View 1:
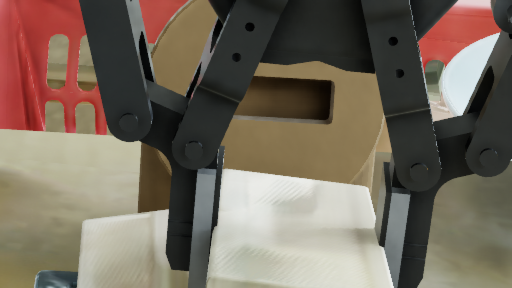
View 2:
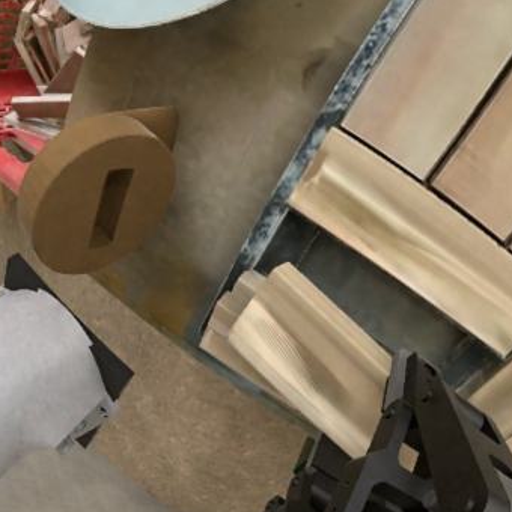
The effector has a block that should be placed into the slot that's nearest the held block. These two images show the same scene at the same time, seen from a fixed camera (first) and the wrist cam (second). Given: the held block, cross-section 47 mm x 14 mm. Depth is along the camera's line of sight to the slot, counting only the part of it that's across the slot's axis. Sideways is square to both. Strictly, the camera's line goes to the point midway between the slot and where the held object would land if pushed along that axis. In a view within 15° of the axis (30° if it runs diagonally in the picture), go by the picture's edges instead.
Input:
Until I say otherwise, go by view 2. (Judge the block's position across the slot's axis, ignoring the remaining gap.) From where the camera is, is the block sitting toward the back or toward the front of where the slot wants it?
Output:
back

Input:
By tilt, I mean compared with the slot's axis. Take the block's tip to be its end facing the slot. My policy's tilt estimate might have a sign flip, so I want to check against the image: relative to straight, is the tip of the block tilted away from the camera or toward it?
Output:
The tip is tilted toward the camera.

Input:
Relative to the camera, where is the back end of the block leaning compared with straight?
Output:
Away from the camera

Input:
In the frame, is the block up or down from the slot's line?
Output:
It's up from the line in the frame.

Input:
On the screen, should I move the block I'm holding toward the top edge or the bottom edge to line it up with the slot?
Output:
bottom

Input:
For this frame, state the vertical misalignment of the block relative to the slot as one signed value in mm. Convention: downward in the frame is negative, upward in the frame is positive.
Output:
+20.6 mm
